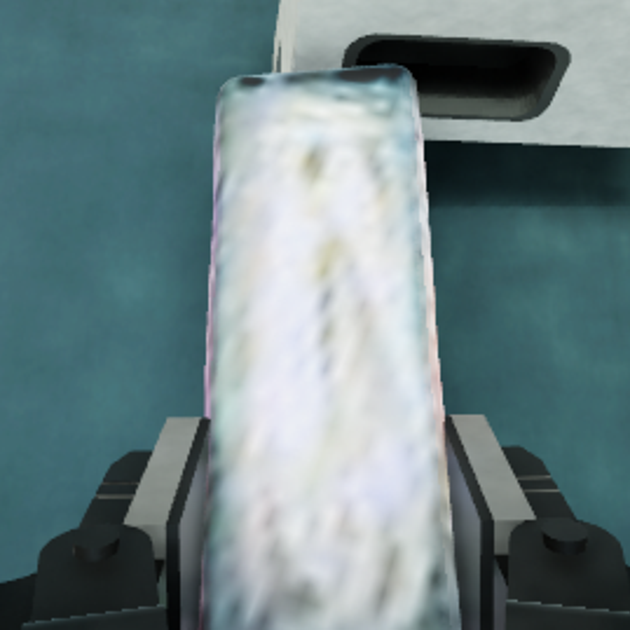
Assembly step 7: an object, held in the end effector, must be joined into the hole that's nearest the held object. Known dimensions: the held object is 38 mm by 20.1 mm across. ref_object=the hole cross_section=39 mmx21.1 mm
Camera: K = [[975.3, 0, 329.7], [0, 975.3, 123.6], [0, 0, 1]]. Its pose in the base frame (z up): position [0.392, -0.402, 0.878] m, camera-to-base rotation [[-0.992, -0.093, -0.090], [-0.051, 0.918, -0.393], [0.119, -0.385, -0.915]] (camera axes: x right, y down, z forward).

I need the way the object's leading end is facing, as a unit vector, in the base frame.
[0.05, -0.97, -0.23]
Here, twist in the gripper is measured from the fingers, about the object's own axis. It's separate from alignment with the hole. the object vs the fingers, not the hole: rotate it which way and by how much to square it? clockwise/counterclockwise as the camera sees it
clockwise, 7°
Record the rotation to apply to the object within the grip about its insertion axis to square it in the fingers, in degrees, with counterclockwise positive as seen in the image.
-7°
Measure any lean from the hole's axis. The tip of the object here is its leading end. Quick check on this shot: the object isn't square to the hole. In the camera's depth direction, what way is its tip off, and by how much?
Toward the camera, 3°
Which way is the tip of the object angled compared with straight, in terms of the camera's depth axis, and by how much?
Toward the camera, 3°
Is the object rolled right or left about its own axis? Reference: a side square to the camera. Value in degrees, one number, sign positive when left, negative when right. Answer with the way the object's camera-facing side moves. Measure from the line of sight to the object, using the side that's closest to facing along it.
6
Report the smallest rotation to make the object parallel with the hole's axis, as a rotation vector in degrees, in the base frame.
[3, 0, 0]
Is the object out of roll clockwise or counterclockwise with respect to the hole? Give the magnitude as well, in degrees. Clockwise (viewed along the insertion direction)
13° counterclockwise
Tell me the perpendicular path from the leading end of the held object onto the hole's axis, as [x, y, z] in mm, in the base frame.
[-26.1, -2.6, 3.3]
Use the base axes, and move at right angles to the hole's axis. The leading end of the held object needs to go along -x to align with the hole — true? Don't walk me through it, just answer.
yes
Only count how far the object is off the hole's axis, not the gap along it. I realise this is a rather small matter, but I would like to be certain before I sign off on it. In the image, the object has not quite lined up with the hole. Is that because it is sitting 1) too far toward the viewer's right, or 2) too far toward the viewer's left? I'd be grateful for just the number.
2
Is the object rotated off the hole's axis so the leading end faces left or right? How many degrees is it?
1° right
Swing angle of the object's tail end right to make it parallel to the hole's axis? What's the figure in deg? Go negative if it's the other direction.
1
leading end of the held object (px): x=317, y=91
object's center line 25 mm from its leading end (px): x=320, y=200
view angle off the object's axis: 52°
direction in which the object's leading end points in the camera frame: [-0.03, -0.81, 0.59]
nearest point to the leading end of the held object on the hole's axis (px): x=452, y=85
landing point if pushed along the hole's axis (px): x=317, y=86
